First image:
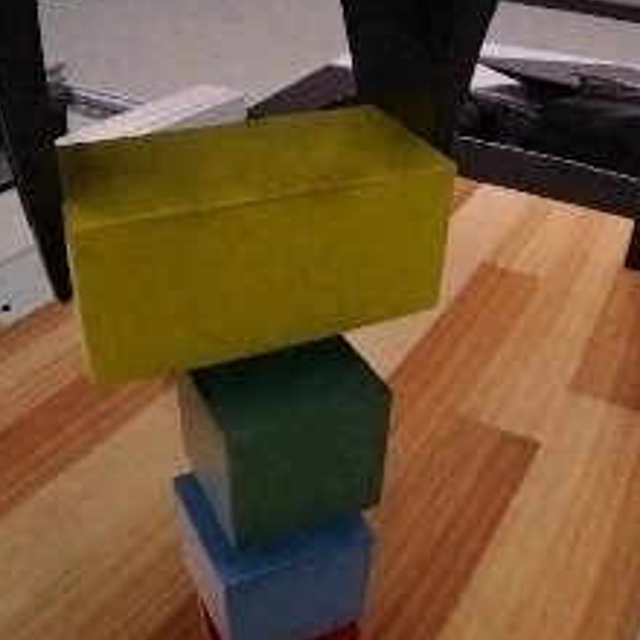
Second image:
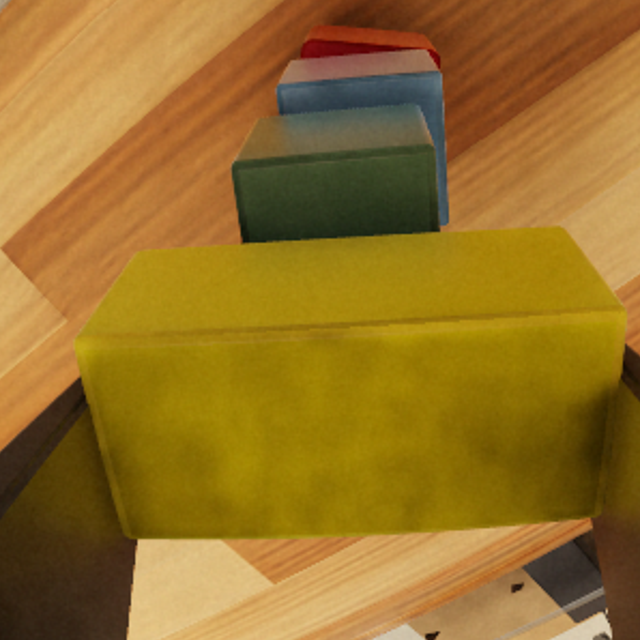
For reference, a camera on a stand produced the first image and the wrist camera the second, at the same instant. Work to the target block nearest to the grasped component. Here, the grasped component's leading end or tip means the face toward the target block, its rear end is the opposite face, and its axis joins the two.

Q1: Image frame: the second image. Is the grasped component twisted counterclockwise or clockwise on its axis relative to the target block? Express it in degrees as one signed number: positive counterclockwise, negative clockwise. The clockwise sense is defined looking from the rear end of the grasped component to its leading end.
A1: -2
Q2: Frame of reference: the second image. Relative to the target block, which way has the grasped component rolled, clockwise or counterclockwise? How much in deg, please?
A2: clockwise, 2°
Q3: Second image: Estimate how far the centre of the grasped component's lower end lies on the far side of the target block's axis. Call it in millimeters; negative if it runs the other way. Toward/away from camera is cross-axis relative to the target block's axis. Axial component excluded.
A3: 9.4
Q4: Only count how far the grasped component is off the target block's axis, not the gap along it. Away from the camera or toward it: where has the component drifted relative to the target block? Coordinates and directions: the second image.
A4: Away from it
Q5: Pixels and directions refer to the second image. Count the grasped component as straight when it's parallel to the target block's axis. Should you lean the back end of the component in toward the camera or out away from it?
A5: away
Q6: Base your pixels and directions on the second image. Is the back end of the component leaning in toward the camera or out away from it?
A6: toward
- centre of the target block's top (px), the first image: (277, 363)
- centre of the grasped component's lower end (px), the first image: (249, 303)
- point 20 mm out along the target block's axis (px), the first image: (277, 262)
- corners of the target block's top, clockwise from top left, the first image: (170, 336), (316, 303), (395, 389), (228, 440)
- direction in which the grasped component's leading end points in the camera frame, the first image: [-0.05, 0.91, 0.40]
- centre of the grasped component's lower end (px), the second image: (354, 330)
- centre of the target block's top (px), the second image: (341, 250)
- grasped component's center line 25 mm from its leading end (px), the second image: (354, 427)
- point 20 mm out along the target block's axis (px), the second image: (338, 314)
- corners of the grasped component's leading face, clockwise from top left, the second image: (134, 248), (565, 223), (555, 401), (167, 422)
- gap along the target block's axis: 6.9 mm
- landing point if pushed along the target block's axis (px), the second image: (354, 308)
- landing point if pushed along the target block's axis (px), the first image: (250, 335)
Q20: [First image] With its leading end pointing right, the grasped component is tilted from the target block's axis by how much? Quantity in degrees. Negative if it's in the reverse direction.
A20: 0
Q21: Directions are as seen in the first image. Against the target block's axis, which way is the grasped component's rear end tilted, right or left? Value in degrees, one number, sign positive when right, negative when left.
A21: 0
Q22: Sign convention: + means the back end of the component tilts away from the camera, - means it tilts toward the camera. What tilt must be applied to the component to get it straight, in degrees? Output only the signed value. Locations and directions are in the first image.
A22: +2
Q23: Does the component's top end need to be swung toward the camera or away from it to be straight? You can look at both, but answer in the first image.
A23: The top end needs to be swung away from the camera.
